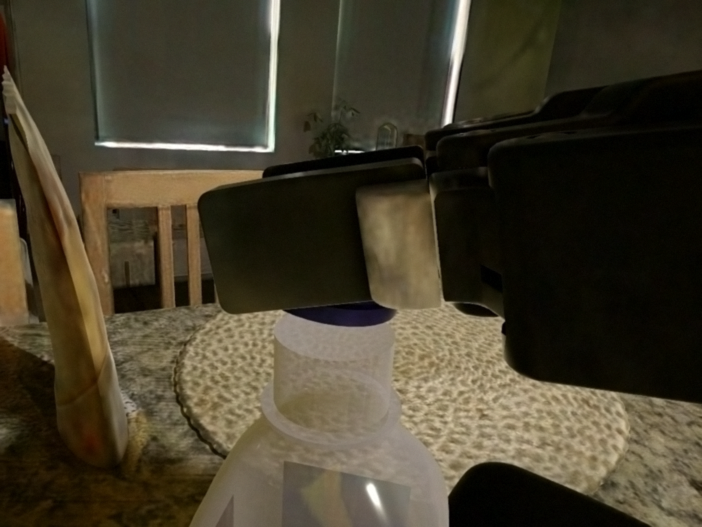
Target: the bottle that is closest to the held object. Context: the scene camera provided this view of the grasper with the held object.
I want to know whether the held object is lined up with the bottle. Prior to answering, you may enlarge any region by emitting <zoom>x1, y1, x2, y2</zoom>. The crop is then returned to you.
<zoom>170, 180, 450, 460</zoom>
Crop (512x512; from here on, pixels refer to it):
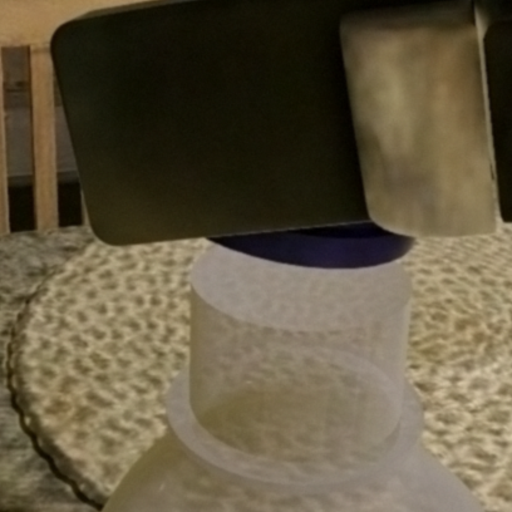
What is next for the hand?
Swing the held object's top 8° to the left, pivoting on its bottom. Shift the held object 2.5 mm to the right. Then guide it straight on.
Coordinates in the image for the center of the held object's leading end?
(286, 205)
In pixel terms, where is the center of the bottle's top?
(302, 275)
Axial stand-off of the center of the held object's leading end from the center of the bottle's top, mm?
8.5 mm
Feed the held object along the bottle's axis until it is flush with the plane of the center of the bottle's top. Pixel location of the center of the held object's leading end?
(281, 272)
